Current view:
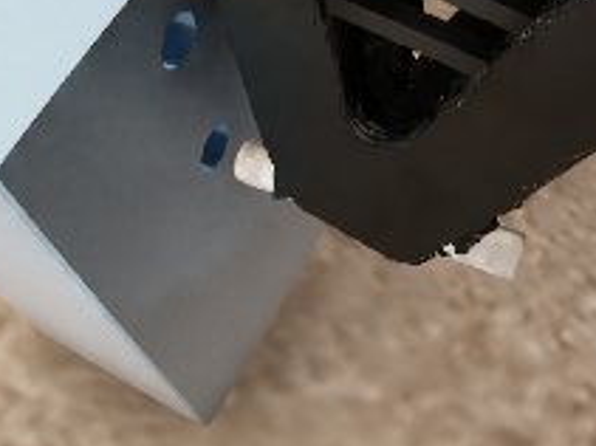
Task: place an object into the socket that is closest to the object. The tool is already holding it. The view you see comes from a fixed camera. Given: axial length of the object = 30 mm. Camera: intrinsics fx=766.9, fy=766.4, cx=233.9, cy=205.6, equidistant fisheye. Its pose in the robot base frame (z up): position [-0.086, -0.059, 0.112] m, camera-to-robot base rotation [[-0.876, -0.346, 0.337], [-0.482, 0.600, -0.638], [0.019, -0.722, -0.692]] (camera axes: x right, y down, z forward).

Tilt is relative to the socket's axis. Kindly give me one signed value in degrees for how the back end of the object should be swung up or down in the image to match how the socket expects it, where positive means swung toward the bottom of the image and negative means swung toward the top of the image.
+3°
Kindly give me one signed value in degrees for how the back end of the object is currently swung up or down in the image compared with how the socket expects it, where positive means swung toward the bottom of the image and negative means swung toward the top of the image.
-3°
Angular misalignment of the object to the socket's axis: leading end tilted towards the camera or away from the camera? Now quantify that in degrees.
1° away
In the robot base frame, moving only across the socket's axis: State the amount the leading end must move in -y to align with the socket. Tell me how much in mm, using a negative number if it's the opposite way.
-0.2
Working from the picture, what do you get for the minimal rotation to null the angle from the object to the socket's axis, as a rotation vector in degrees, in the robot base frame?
[0, -3, -1]
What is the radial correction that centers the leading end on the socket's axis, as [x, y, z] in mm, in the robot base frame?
[0.0, 0.2, 0.2]
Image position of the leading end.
(243, 159)
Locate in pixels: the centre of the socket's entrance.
(215, 148)
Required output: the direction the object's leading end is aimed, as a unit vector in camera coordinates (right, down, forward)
[-0.86, -0.32, 0.39]
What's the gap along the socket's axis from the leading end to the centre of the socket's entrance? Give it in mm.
3.3 mm
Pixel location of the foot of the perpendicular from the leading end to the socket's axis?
(242, 159)
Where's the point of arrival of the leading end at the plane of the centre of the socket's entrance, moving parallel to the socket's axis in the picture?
(216, 148)
